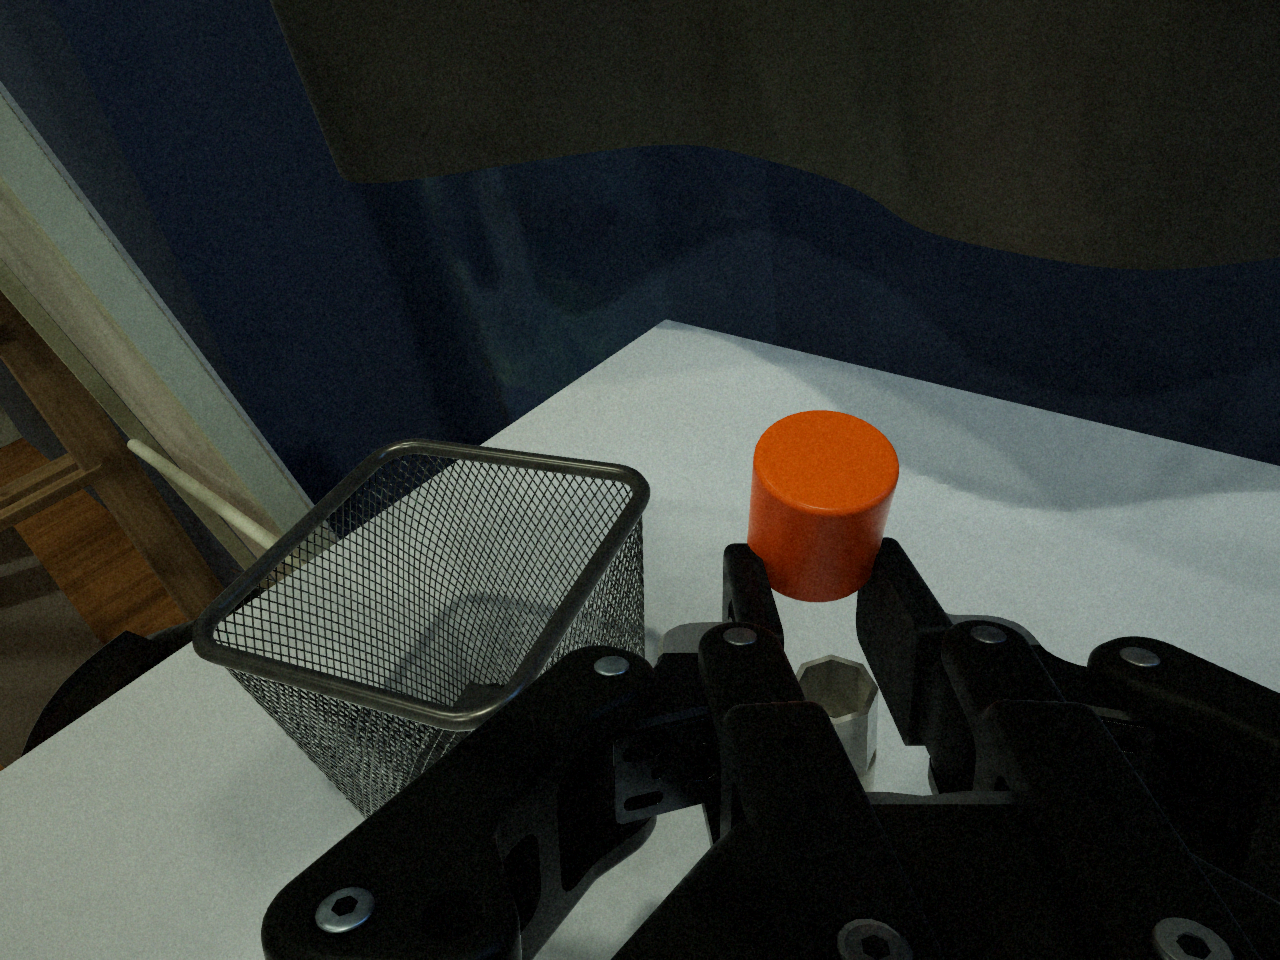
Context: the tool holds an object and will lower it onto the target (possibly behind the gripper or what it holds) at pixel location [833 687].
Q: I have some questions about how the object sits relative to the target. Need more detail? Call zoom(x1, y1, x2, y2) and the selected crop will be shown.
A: zoom(670, 310, 1140, 780)
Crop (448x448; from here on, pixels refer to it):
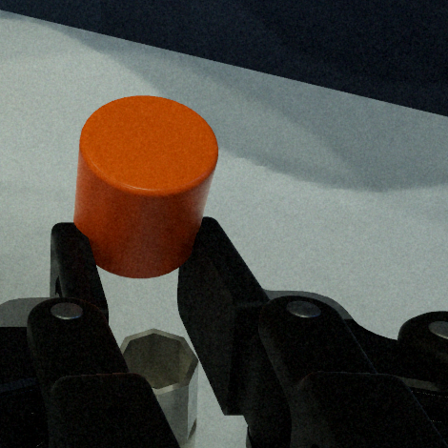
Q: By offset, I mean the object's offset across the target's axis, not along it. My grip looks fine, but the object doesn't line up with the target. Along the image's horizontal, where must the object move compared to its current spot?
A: To the right of it.
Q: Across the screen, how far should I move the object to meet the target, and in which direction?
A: 4 mm to the right
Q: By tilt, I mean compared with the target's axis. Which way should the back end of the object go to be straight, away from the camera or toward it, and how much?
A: Away from the camera, 10 degrees.
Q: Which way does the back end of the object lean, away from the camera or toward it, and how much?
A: Toward the camera, 10 degrees.
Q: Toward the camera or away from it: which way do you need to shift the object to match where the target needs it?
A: Away
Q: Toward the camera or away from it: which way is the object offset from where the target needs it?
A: Toward
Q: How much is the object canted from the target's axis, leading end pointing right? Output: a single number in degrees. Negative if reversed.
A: -7
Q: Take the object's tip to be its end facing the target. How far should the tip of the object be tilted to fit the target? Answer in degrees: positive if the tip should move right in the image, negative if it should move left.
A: +7°
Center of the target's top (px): (156, 360)
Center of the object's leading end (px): (134, 230)
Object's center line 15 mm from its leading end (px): (142, 182)
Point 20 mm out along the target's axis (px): (154, 300)
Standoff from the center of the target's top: 42 mm
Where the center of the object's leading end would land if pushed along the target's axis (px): (139, 366)
